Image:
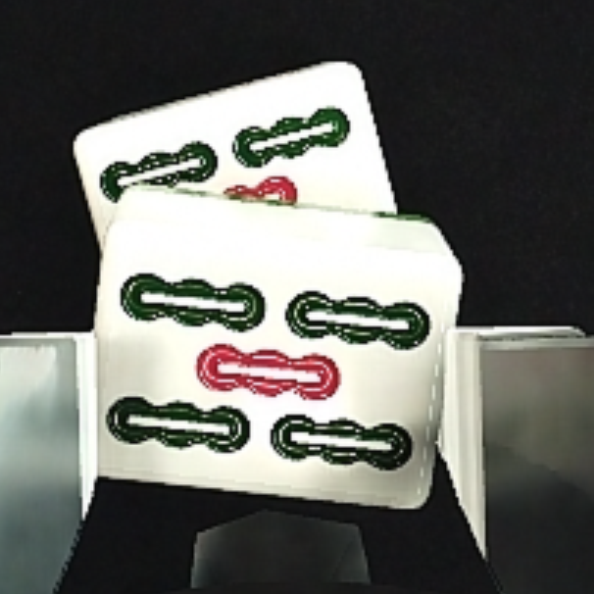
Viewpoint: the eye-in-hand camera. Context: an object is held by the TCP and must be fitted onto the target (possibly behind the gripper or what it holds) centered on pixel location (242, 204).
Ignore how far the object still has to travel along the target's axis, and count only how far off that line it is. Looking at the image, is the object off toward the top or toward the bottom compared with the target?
It's off toward the bottom of the image.
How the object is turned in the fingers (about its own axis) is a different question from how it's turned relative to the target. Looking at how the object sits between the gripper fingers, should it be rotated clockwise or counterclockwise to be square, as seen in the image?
Counterclockwise
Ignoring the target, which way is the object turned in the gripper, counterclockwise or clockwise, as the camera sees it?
It's turned clockwise in the gripper.
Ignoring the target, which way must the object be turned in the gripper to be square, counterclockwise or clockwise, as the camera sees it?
It must be turned counterclockwise in the gripper.
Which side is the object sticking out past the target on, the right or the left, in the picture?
right
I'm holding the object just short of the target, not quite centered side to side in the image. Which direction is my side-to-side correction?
Leftward.
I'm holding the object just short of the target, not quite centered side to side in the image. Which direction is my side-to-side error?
Rightward.
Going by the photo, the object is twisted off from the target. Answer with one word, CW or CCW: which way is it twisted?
CW
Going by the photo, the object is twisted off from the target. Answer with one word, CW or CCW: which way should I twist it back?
CCW
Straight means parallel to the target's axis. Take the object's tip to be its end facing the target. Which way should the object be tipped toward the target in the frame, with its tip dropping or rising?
dropping
